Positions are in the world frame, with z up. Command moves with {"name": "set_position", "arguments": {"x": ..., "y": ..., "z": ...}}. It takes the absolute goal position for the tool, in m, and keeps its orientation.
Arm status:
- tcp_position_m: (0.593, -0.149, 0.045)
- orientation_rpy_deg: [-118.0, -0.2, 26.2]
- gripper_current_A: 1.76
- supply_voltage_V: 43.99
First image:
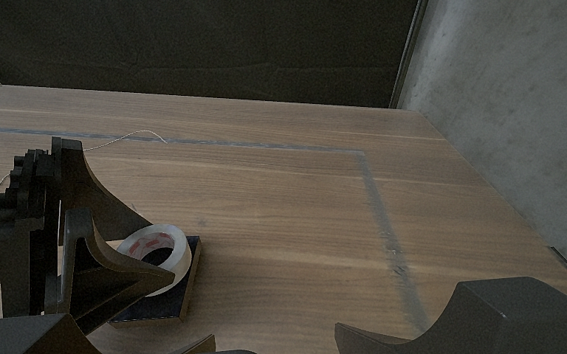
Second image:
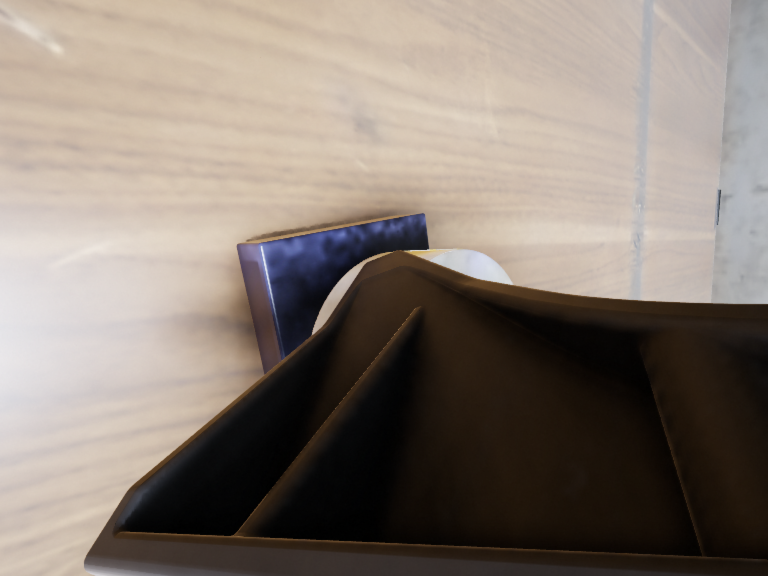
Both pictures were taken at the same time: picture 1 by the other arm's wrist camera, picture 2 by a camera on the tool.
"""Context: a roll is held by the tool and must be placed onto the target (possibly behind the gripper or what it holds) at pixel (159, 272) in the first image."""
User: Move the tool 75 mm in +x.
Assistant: {"name": "set_position", "arguments": {"x": 0.668, "y": -0.149, "z": 0.045}}
